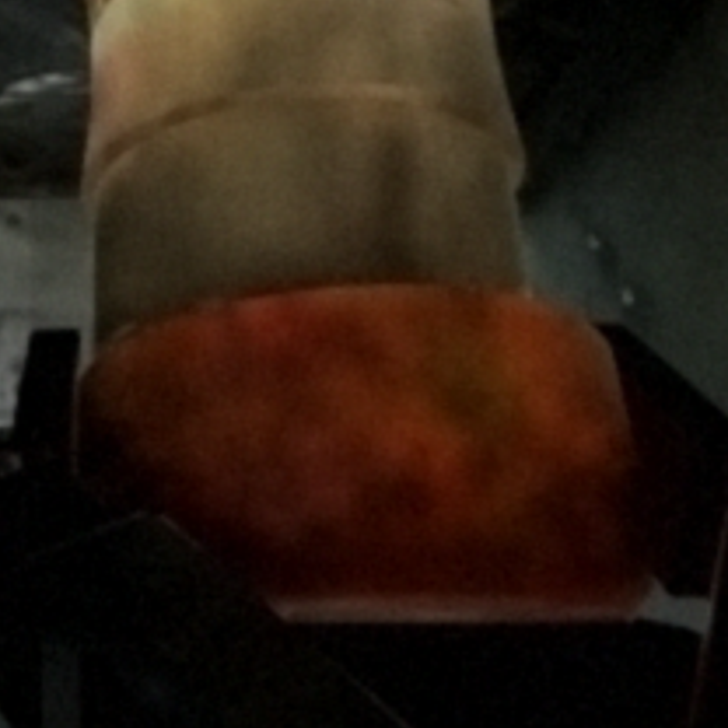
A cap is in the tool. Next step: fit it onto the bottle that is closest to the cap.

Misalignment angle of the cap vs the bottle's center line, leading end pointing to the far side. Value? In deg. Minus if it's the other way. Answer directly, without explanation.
5
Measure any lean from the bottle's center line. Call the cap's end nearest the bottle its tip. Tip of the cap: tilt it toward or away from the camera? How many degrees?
Toward, 5°
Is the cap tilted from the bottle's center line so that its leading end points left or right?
left
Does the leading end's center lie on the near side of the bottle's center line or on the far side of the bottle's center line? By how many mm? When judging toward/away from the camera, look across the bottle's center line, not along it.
near side, 14.1 mm
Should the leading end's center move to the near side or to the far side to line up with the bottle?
far side
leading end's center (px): (332, 396)
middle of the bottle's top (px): (308, 360)
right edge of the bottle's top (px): (536, 348)
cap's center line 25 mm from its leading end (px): (352, 573)
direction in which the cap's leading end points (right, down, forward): [-0.01, -0.88, 0.48]
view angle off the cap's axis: 70°
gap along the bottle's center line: 9.6 mm
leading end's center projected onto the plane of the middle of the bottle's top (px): (327, 332)
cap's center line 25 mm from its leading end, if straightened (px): (347, 576)
